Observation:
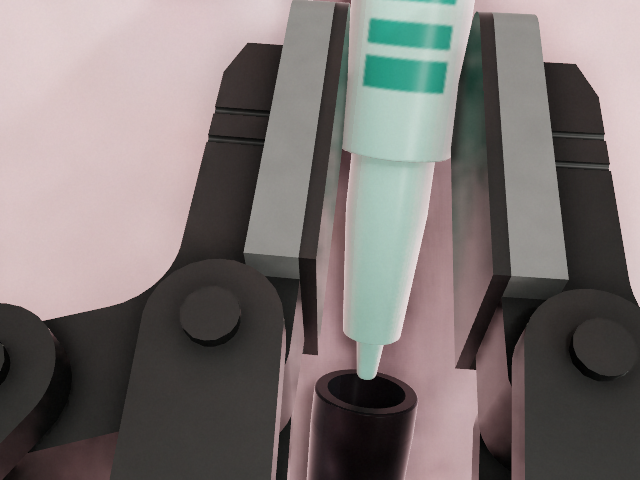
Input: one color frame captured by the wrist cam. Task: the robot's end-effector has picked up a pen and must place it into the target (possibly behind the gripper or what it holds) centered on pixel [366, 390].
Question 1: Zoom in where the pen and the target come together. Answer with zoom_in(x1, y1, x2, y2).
zoom_in(230, 180, 510, 460)
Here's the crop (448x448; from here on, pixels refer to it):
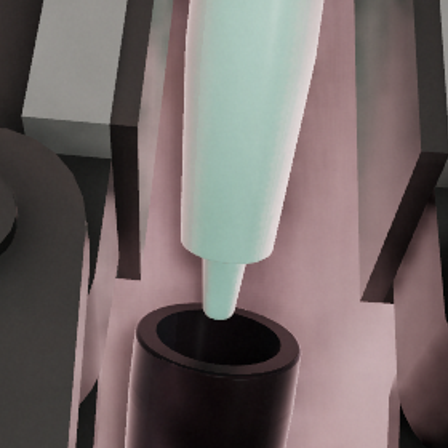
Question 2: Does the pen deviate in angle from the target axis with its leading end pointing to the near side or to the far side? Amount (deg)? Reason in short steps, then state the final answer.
Leading end at (217, 315)
20 mm back along its center line: (240, 127)
If it were straight, that would be at (242, 122)
The difference has a component of 4.6 px to the near side
At about 2.6 px/mm, that's 4.6 / 2.6 = 1.8 mm
Its tail end leans asin(1.8 / 20) = 5° that way, so its leading end points to the far side
So: far side, 5°
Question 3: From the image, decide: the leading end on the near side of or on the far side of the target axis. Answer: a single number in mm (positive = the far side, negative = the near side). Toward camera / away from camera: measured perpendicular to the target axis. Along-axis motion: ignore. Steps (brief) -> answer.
Leading end at (217, 315), target at (218, 336)
Gap along the axis ≈ 0.8 mm
Pushed straight in, it lands at (216, 322)
Its miss has a component of 12.9 px to the far side
Scale that way ≈ 4.26 px/mm
Offset = 12.9 / 4.26 = 3.0 mm
So: 3.0
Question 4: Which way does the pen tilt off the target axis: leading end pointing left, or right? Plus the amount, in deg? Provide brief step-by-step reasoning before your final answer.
Leading end at (217, 315)
20 mm back along its center line: (240, 127)
If it were straight, that would be at (242, 122)
The difference has a component of 1.1 px left
At about 10.59 px/mm, that's 1.1 / 10.59 = 0.1 mm
Its tail end leans asin(0.1 / 20) = 0° that way
So: 0°
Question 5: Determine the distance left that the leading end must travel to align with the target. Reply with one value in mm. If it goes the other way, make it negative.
-0.3
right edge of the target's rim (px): (281, 345)
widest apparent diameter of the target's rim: 126 px
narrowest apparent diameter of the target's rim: 53 px
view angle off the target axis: 65°
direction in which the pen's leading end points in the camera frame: [-0.09, 0.94, 0.32]
